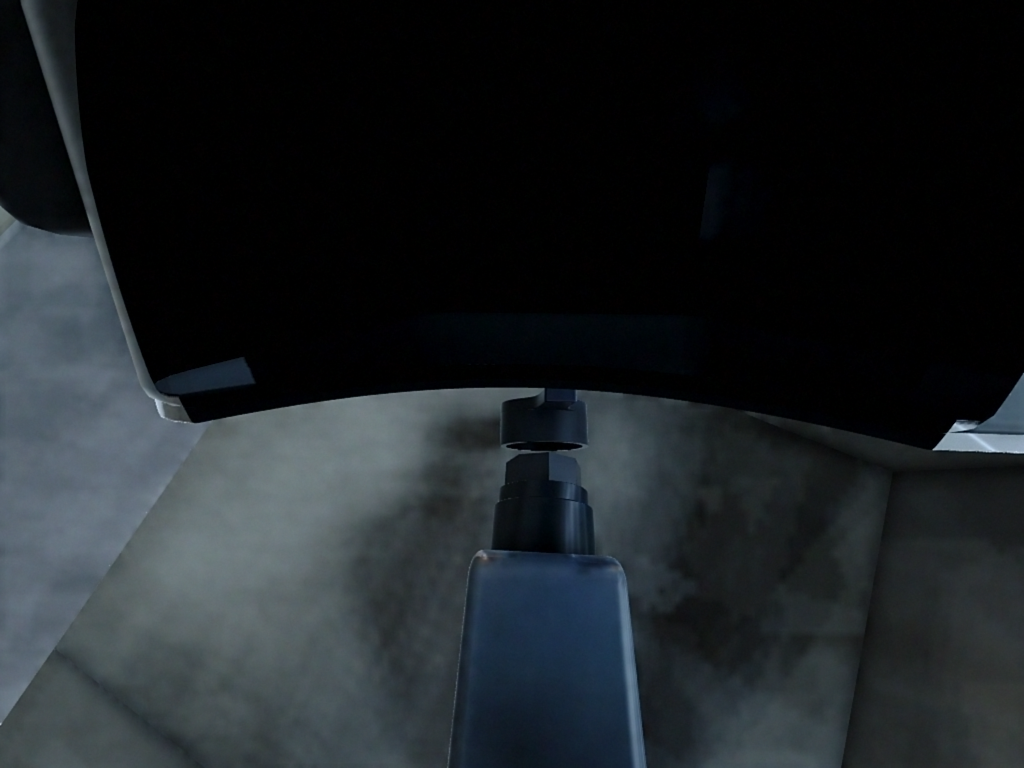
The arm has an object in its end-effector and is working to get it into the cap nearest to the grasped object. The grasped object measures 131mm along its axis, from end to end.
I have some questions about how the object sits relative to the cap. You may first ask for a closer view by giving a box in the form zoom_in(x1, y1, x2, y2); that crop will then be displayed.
zoom_in(260, 310, 700, 750)
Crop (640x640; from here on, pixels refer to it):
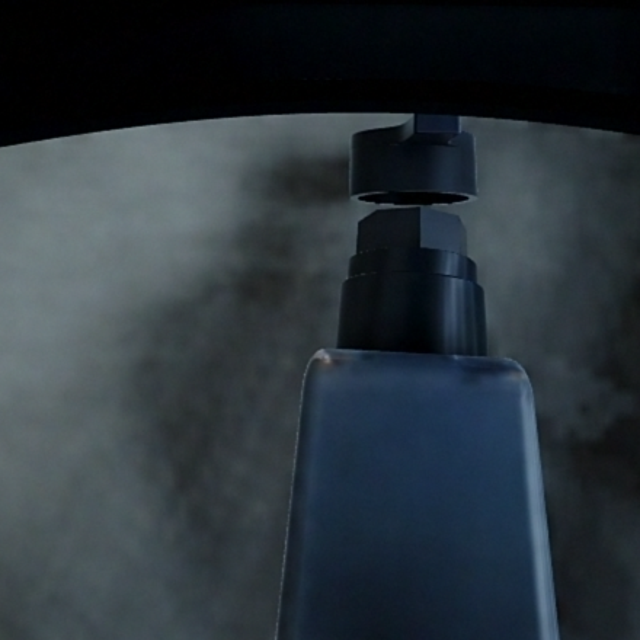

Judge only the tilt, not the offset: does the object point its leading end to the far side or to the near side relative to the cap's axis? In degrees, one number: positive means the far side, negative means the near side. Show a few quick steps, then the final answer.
If it were straight, the object would be seen about 86° from end-on
It's seen about 71° from end-on
Its tail end leans 86 - 71 = 15° to the near side, so its leading end points to the far side
So: 15

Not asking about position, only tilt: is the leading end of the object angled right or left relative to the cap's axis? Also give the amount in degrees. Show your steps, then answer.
Leading end at (412, 225)
50 mm back along its center line: (410, 497)
If it were straight, that would be at (416, 478)
The difference has a component of 5.3 px left
At about 5.26 px/mm, that's 5.3 / 5.26 = 1.0 mm
Its tail end leans asin(1.0 / 50) = 1° that way, so its leading end points right
So: 1° right

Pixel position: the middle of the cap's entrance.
(413, 199)

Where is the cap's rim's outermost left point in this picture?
(357, 198)

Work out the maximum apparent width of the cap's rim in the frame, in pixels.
111

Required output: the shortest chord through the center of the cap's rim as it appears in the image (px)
13

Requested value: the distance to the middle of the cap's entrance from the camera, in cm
12.2 cm

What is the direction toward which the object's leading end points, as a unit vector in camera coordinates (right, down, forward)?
[0.05, -0.85, 0.53]

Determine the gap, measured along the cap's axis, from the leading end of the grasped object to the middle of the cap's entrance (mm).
6.4

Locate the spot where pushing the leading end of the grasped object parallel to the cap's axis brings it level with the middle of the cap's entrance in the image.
(411, 198)
